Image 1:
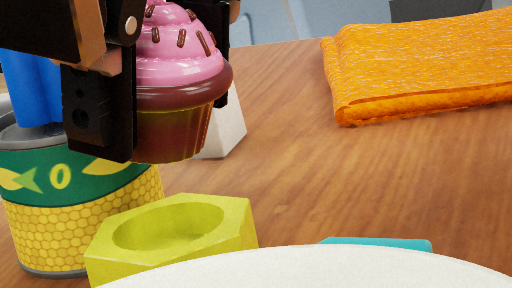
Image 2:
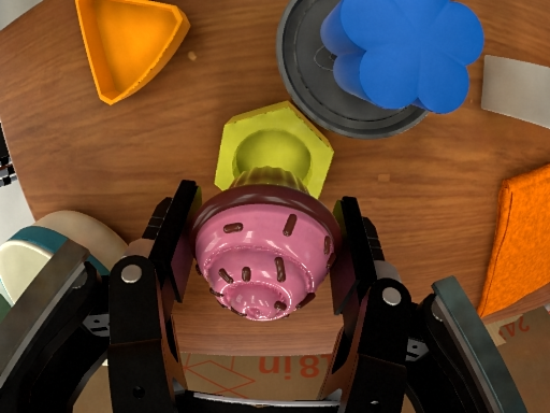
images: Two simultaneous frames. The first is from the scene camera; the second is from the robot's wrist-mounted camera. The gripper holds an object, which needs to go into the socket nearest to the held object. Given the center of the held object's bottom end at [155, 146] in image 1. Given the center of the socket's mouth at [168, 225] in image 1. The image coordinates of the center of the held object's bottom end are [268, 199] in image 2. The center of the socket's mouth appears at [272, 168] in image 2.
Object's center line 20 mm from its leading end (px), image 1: [154, 90]
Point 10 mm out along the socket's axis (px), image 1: [162, 199]
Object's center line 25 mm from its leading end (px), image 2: [264, 246]
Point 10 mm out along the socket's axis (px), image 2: [271, 175]
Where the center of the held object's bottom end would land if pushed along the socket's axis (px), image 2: [271, 172]
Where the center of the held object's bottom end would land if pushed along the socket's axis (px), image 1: [173, 225]
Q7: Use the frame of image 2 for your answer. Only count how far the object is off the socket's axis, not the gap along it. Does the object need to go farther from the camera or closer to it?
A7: Closer to the camera, by 2.2 mm.
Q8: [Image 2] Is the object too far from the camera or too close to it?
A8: Too far from the camera, by 2.2 mm.
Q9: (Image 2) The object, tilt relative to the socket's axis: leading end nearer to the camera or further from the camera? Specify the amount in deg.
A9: 13° nearer
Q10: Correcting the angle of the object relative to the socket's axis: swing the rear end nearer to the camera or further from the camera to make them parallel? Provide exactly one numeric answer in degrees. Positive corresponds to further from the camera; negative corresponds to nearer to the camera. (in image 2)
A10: -13
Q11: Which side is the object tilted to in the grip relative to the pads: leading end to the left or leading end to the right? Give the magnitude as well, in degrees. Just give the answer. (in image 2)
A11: 0°
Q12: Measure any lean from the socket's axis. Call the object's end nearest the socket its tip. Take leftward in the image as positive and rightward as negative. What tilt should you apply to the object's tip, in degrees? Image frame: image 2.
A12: -2°
